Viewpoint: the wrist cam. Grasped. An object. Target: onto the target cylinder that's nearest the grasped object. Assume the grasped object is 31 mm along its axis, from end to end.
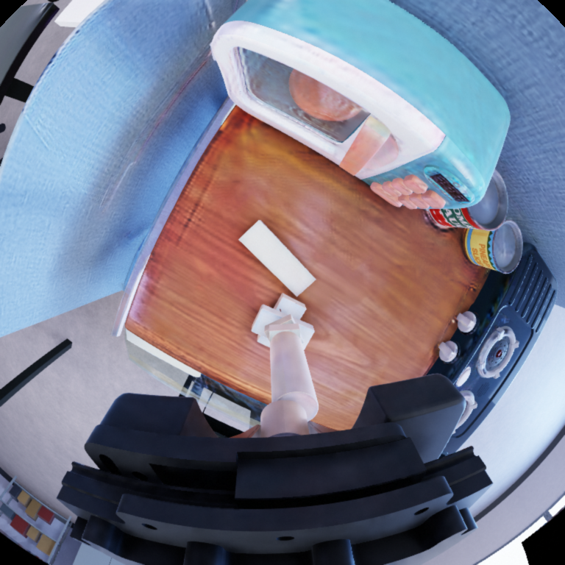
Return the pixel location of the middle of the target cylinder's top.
(295, 410)
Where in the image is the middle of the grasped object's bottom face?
(283, 416)
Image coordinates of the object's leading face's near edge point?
(281, 399)
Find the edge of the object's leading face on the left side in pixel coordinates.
(260, 418)
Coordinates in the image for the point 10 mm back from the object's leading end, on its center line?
(284, 426)
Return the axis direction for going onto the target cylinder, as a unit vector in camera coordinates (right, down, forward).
[-0.04, -0.25, 0.97]
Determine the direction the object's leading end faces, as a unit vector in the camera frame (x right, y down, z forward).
[-0.03, -0.18, 0.98]
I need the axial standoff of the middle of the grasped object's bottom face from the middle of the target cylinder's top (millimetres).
1.9 mm
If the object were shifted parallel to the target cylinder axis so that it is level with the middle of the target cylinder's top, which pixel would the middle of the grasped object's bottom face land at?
(283, 415)
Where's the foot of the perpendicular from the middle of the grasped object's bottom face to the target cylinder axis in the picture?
(295, 411)
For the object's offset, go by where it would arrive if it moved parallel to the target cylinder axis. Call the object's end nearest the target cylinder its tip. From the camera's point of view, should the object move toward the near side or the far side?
Toward the near side.
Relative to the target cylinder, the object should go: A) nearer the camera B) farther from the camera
A
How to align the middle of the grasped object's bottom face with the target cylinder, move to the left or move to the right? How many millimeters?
right, 8.1 mm
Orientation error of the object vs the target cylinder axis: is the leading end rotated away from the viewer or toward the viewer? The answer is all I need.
away
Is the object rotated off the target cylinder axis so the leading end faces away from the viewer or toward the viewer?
away
